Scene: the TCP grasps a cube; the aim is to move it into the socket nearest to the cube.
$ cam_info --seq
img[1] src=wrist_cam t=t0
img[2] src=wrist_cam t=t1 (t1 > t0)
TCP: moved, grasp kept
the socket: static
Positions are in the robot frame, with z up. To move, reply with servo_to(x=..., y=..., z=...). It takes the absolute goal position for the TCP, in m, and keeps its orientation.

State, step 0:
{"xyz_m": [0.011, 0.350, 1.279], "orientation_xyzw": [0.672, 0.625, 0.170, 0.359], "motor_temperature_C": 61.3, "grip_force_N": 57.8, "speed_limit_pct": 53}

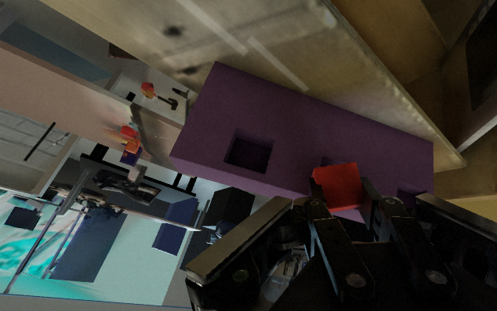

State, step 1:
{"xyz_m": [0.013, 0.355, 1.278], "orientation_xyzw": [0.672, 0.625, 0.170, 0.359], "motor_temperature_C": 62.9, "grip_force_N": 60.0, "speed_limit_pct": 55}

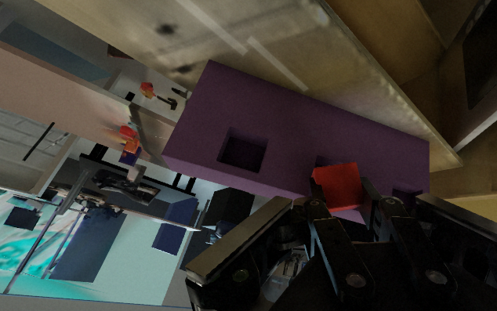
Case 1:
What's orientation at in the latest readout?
[0.672, 0.625, 0.170, 0.359]

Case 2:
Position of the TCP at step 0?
[0.011, 0.350, 1.279]
